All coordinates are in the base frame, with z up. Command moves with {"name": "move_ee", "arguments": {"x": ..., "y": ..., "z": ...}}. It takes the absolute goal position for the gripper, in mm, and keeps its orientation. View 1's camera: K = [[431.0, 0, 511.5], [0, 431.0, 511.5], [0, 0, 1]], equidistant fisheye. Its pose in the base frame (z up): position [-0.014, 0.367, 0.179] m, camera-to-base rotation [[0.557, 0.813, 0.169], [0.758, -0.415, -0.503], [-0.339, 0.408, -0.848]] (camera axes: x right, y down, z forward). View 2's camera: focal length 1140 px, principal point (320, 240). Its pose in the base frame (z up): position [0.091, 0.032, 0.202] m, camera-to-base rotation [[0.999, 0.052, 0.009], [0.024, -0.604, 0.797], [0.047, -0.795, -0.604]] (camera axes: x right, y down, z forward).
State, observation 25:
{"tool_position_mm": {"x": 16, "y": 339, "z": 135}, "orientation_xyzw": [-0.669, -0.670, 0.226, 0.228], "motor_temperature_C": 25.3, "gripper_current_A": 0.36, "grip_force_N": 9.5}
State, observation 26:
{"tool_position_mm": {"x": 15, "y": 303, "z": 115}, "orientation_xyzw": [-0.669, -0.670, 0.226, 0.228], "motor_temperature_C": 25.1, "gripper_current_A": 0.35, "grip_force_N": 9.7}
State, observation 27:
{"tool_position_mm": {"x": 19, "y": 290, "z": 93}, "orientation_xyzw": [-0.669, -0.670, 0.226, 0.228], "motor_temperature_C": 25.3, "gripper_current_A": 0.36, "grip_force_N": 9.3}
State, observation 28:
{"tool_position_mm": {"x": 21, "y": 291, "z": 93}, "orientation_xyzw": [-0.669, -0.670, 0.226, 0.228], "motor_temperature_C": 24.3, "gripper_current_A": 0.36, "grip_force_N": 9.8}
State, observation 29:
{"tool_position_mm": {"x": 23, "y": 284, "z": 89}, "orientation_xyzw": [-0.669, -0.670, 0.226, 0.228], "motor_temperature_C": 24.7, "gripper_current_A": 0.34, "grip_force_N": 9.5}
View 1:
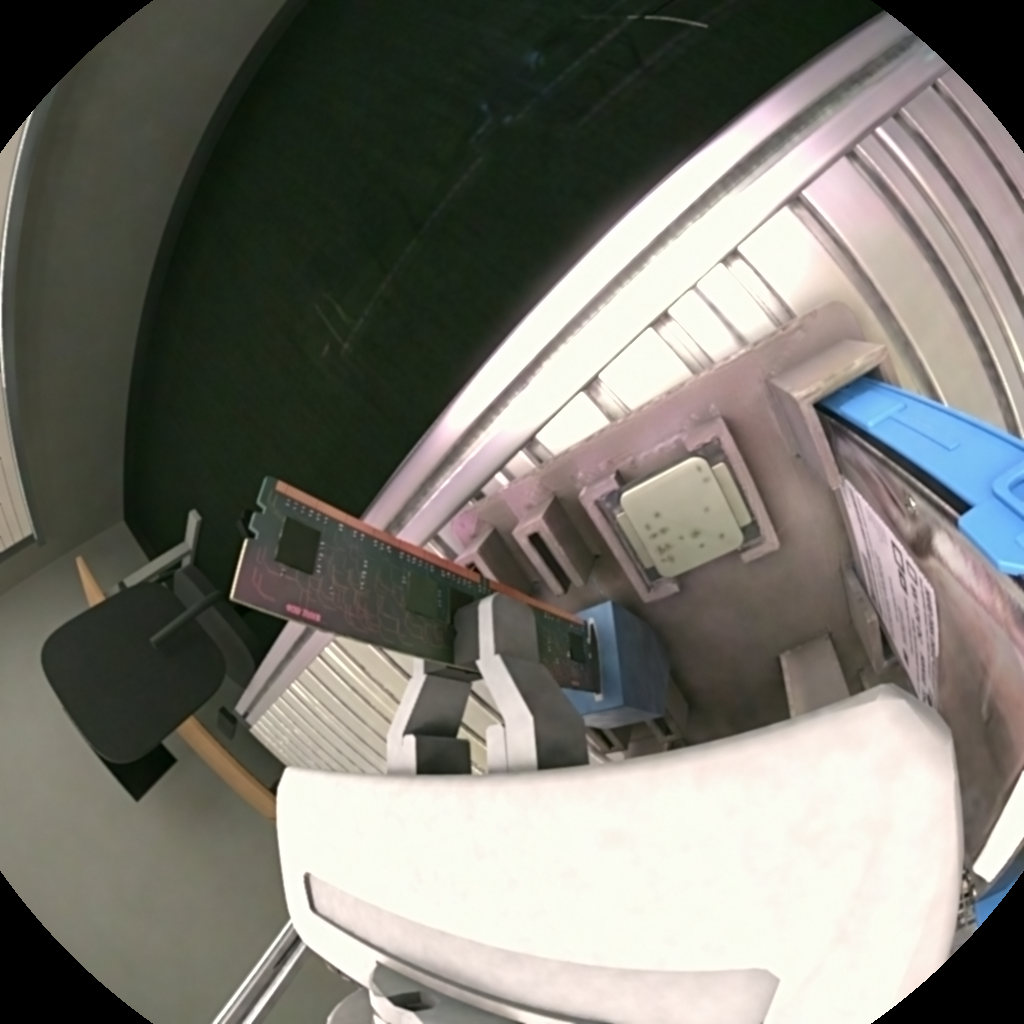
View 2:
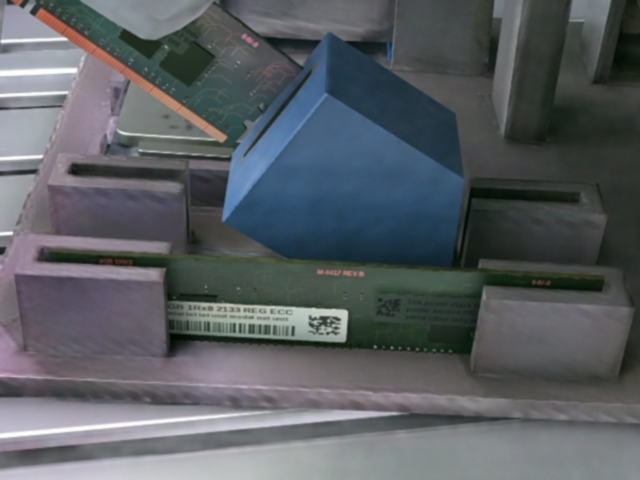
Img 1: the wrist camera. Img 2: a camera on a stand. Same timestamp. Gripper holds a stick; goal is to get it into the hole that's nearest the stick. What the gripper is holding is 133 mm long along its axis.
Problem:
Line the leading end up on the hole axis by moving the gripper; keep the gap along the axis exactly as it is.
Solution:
{"name": "move_ee", "arguments": {"x": 23, "y": 284, "z": 89}}
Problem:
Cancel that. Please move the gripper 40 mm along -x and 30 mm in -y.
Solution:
{"name": "move_ee", "arguments": {"x": -17, "y": 254, "z": 89}}
